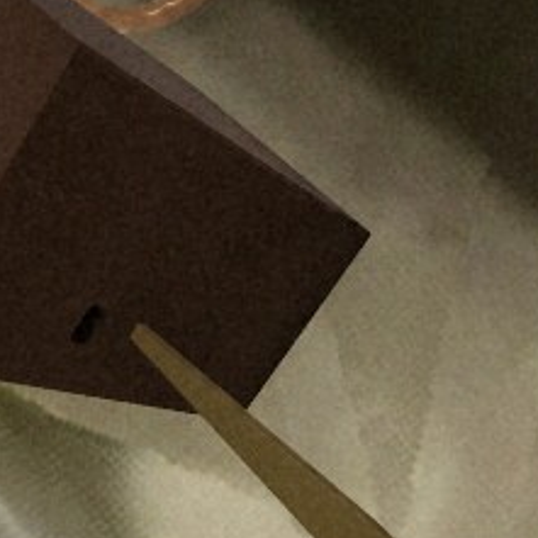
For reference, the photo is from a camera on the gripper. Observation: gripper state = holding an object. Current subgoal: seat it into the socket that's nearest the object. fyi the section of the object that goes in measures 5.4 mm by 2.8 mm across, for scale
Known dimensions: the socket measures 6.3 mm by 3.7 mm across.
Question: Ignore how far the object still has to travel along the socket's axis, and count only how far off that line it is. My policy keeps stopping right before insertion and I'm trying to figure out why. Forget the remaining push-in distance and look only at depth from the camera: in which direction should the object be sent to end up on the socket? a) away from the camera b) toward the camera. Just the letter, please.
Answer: a
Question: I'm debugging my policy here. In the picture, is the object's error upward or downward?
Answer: Upward
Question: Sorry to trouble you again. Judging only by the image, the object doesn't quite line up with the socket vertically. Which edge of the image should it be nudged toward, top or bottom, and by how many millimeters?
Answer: Bottom, 4.0 mm
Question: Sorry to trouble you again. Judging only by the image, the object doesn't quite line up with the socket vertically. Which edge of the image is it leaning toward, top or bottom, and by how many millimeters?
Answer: Top, 4.0 mm
